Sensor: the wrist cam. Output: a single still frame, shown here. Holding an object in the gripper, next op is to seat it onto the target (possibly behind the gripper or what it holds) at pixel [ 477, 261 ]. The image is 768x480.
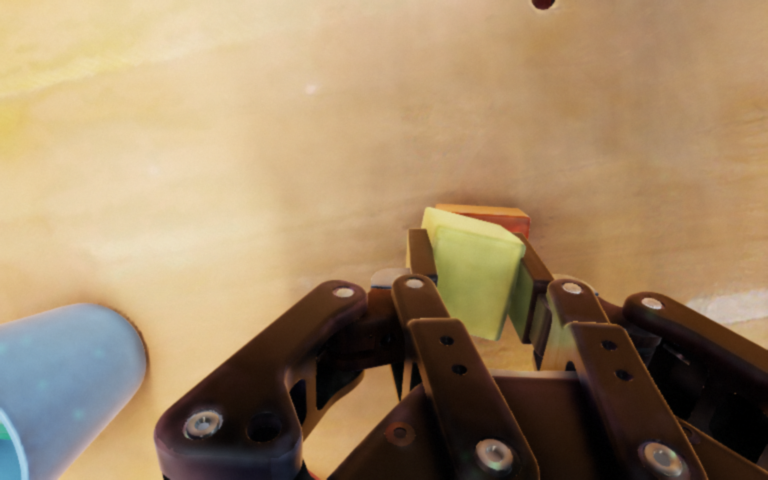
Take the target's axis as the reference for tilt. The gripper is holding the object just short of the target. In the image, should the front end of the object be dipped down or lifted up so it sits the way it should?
down

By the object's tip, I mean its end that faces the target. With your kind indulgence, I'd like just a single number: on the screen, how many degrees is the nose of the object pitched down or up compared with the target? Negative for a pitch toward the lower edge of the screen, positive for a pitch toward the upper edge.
+4°

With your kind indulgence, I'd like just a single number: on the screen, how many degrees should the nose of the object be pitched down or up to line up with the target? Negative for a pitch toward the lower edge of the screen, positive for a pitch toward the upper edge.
-4°

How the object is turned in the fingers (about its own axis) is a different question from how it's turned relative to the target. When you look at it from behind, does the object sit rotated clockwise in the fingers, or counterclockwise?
clockwise

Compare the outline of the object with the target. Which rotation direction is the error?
Clockwise

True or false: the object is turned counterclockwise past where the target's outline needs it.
False

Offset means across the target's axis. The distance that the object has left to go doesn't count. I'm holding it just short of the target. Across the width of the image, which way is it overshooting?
To the left.

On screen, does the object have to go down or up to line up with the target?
Down
